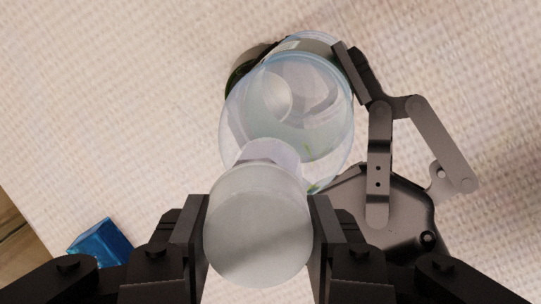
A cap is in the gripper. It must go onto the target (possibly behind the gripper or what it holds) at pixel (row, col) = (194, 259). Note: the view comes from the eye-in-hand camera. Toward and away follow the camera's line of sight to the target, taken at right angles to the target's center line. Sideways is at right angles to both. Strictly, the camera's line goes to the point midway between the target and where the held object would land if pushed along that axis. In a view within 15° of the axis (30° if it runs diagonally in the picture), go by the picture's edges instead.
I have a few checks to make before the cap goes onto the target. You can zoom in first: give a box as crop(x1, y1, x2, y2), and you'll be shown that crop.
crop(150, 110, 320, 280)
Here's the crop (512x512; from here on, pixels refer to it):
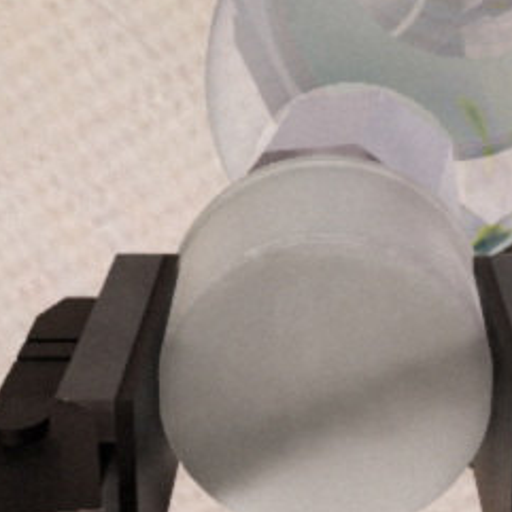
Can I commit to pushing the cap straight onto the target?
Not yet. Swing the cap's tail end 9° left and 7° to the far side, pivoting on its leading end. Move the cap 2 mm left and 3 mm to the near side. Then push it straight on.
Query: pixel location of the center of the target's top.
[328, 253]
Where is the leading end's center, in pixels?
[326, 302]
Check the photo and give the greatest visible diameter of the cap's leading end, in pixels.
314
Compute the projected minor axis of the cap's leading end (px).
286
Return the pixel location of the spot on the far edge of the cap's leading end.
[275, 434]
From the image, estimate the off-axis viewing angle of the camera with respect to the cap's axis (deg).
24
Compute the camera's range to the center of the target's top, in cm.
16.0 cm
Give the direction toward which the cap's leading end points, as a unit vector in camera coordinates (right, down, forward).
[-0.02, -0.30, 0.95]
